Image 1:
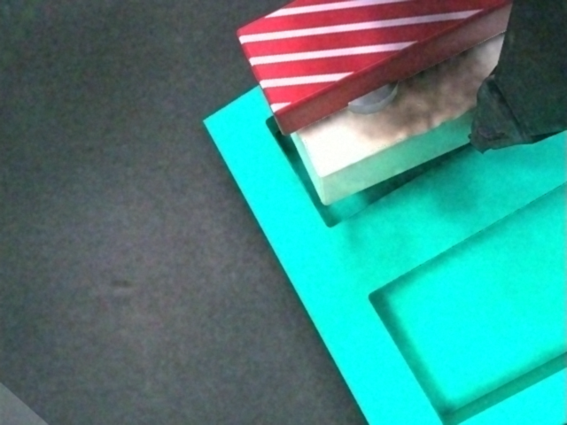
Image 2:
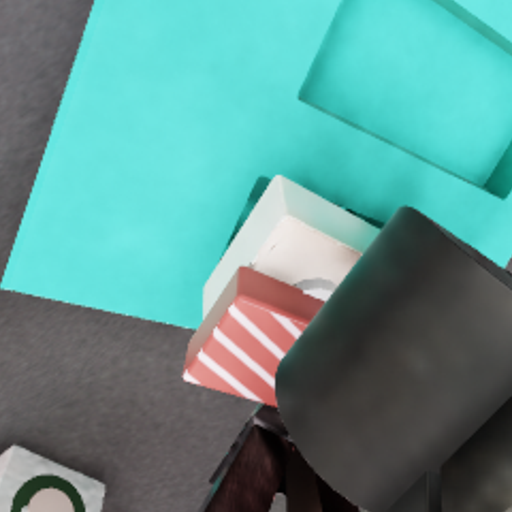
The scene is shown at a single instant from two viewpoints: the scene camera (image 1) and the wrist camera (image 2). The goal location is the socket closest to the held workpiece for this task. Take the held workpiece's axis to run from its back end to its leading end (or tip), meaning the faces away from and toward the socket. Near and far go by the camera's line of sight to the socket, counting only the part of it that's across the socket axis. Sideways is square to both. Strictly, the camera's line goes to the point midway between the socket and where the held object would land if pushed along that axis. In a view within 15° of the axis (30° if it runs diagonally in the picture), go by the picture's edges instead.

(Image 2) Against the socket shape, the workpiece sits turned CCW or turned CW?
CW
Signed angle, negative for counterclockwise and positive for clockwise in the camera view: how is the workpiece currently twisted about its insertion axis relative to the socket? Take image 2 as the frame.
6°
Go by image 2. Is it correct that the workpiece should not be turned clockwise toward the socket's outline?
Yes
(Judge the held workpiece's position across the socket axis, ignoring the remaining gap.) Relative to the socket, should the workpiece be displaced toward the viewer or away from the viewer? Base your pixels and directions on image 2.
Away from the viewer
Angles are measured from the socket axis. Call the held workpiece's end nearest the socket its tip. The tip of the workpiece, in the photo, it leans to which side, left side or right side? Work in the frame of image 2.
right
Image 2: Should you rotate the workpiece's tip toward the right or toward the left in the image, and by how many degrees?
Toward the left, 7°
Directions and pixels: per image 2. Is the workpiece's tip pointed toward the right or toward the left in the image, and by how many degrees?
Toward the right, 7°
